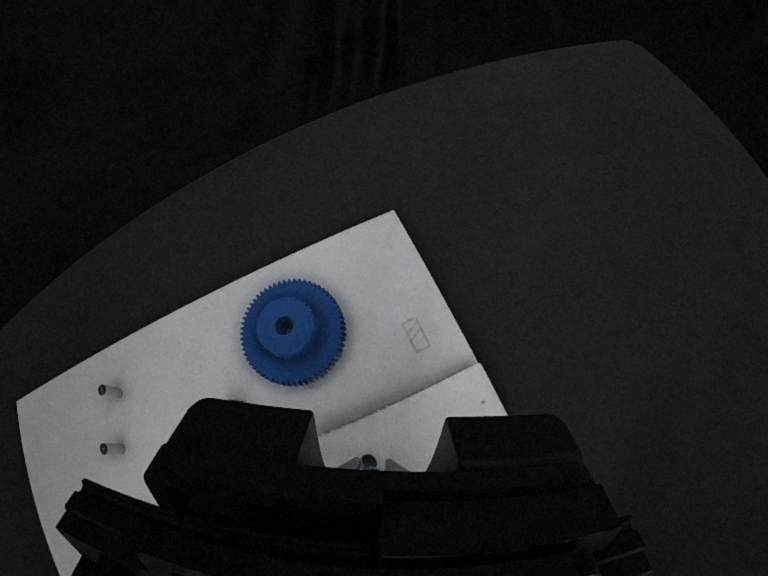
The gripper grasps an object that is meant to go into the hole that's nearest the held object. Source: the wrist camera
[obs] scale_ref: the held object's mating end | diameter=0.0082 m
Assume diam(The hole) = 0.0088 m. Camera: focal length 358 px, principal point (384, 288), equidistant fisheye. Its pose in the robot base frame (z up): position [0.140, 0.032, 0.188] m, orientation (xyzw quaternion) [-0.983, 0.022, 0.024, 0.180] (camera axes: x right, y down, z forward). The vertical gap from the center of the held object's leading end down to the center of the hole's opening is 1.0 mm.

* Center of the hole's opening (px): (367, 463)
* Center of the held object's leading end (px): (370, 472)
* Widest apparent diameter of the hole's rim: 18 px
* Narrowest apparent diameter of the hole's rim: 17 px
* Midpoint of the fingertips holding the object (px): (371, 465)
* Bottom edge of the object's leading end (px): (370, 480)
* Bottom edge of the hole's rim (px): (367, 471)
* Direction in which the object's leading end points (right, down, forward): [-0.06, 0.36, 0.93]
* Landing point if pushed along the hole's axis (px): (370, 472)
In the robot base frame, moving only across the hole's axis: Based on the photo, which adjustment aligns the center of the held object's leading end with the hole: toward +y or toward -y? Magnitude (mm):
5.0 mm +y
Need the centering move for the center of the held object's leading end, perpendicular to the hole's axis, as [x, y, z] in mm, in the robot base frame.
[-1.2, 5.0, 0.0]
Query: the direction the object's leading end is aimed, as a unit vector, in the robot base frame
[-0.12, 0.00, -0.99]
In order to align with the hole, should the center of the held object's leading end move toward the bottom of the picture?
No
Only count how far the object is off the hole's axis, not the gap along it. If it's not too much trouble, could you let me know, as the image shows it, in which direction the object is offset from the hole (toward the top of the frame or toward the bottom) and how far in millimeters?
Toward the bottom of the frame, 4.9 mm
